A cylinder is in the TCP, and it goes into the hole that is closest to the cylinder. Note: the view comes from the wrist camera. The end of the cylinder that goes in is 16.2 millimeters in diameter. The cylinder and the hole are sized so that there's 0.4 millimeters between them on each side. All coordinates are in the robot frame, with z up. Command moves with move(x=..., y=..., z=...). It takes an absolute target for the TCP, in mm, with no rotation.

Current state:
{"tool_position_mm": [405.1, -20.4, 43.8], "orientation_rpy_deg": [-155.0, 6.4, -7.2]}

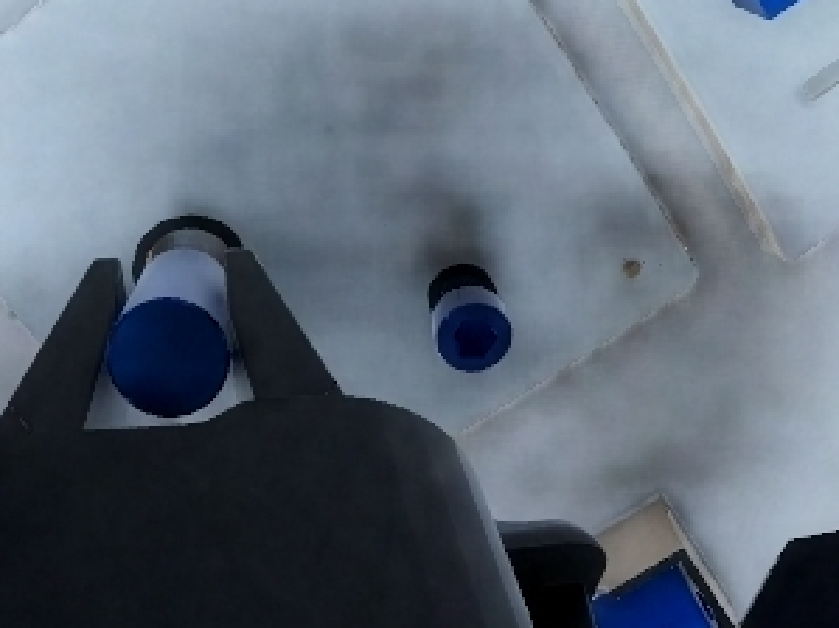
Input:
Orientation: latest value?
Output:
[-155.0, 6.4, -7.2]
